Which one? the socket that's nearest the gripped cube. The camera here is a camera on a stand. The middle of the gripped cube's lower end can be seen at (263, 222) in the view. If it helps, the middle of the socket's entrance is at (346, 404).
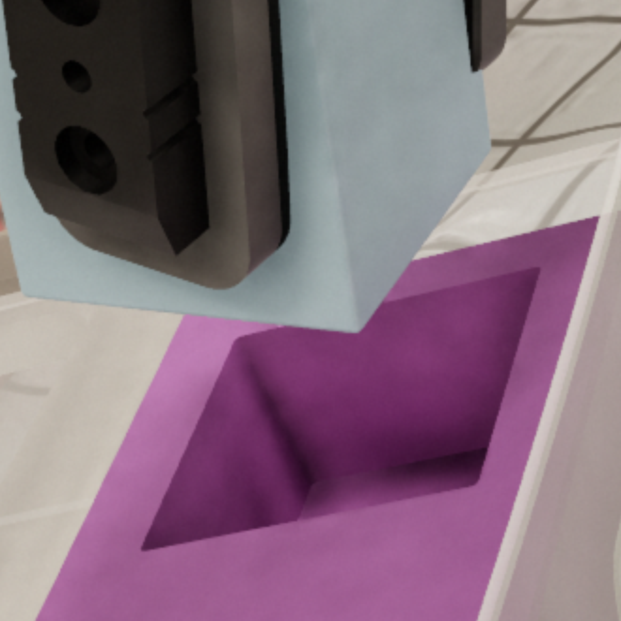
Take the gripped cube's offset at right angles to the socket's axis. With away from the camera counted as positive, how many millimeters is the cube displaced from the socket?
-1.5 mm
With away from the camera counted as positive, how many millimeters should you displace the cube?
1.5 mm
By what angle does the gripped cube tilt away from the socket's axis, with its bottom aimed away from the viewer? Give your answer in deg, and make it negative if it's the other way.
5.0
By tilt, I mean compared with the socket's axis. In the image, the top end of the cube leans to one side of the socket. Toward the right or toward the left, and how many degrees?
Toward the right, 15.0°
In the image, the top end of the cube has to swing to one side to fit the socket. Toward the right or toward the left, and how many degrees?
Toward the left, 15.0°
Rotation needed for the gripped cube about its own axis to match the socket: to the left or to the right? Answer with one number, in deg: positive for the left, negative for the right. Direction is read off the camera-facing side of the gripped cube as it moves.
-8.8
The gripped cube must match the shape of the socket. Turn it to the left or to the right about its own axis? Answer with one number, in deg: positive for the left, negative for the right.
-8.8
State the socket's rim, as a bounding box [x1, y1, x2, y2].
[138, 265, 541, 552]
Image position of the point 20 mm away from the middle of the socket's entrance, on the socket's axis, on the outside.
(265, 245)
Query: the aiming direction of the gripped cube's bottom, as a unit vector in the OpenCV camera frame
[0.13, 0.86, 0.49]
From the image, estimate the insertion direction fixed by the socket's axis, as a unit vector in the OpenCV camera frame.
[0.40, 0.80, 0.44]
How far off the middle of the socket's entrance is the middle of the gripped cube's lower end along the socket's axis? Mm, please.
23.0 mm
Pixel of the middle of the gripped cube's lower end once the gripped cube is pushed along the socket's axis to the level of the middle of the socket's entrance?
(356, 407)
